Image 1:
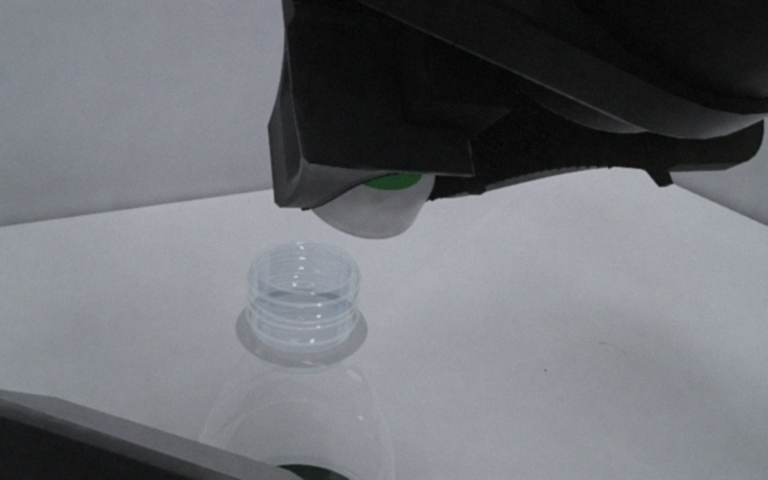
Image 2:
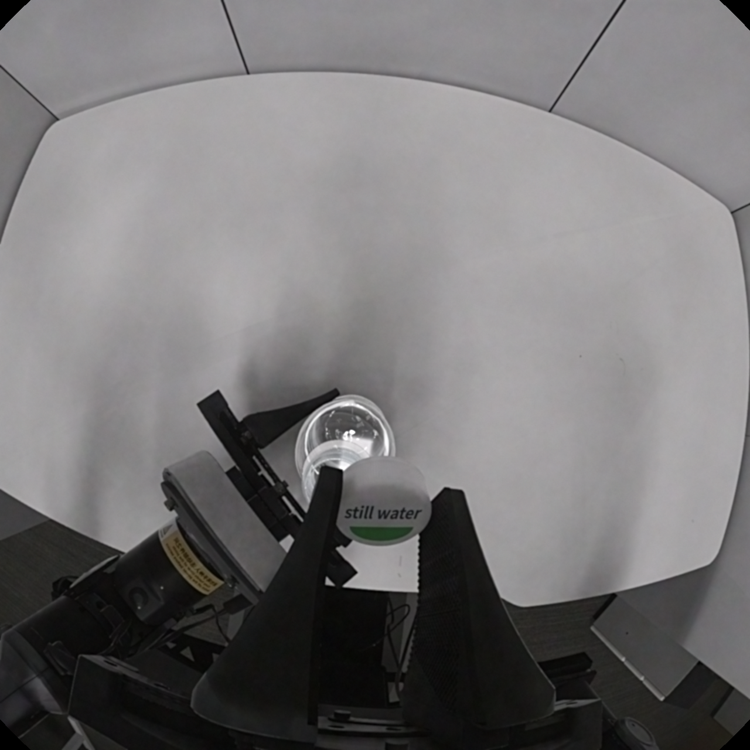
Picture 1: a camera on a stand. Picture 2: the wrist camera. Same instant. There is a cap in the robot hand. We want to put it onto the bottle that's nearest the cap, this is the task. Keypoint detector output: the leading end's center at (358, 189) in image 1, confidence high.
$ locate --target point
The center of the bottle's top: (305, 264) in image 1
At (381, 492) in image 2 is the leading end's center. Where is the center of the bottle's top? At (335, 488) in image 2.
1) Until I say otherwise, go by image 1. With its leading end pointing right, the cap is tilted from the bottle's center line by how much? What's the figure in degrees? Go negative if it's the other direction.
-15
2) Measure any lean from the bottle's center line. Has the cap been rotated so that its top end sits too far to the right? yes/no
yes
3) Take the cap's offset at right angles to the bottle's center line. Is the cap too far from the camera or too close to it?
Too far from the camera, by 12 mm.
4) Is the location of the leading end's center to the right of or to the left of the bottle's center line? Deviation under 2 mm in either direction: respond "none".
Right
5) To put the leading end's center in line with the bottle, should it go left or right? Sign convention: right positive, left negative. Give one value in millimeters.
-12
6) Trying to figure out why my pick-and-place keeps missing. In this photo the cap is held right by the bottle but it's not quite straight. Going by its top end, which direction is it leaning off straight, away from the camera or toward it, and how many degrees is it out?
Toward the camera, 20°
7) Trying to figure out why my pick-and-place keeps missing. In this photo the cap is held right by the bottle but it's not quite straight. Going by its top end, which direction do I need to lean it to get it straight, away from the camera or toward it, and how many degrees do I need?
Away from the camera, 20°
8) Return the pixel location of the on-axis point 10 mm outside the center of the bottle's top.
(306, 226)
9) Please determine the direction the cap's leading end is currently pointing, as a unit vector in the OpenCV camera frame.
[-0.35, 0.62, 0.70]
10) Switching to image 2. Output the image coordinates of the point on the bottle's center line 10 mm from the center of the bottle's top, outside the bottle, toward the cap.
(333, 496)
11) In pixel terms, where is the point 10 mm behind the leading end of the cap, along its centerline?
(382, 512)
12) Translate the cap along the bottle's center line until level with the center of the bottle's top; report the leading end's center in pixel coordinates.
(379, 480)
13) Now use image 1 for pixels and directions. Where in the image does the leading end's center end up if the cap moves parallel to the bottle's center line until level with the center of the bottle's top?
(354, 242)
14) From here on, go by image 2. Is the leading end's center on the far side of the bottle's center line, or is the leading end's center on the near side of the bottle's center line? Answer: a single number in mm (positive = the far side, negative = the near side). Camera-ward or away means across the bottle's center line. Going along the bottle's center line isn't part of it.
-4
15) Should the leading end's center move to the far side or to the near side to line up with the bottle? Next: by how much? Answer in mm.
4 mm to the far side
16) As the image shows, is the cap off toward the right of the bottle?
Yes
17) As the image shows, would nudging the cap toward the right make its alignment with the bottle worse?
Yes
